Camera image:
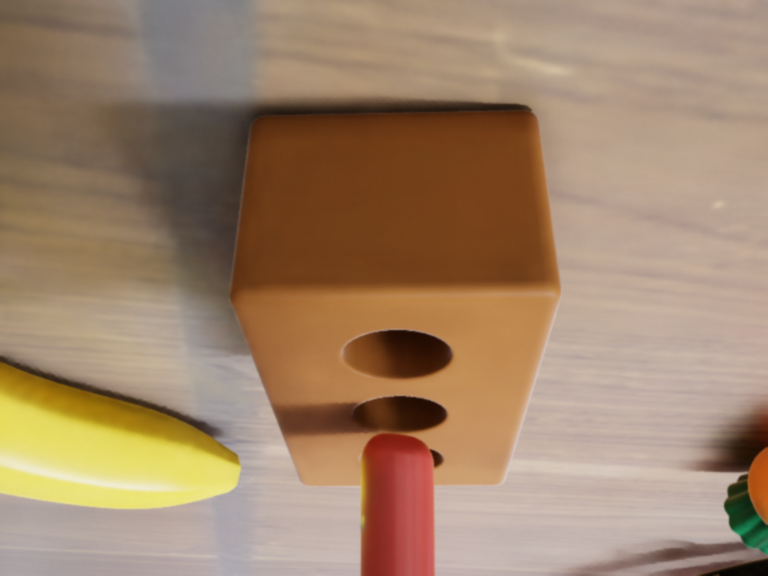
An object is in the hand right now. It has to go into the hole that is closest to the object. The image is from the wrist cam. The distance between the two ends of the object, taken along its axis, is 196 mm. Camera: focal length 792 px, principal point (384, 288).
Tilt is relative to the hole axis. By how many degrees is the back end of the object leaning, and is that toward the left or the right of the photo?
5°, toward the left.
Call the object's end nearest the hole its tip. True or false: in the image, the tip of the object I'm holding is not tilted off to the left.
True
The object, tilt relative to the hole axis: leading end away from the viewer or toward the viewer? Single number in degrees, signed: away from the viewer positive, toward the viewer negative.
-6
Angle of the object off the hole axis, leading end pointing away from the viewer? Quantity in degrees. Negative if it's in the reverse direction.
-6
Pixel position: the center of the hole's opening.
(399, 415)
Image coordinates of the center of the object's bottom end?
(397, 436)
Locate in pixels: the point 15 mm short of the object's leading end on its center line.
(391, 508)
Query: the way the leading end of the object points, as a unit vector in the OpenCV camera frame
[0.08, -0.89, 0.44]
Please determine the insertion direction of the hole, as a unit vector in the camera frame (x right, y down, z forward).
[0.00, -0.85, 0.53]
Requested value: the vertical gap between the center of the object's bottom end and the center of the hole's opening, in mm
4.5
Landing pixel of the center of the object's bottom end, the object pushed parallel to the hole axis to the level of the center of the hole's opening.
(397, 416)
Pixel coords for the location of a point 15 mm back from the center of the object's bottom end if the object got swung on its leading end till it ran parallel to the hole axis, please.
(397, 507)
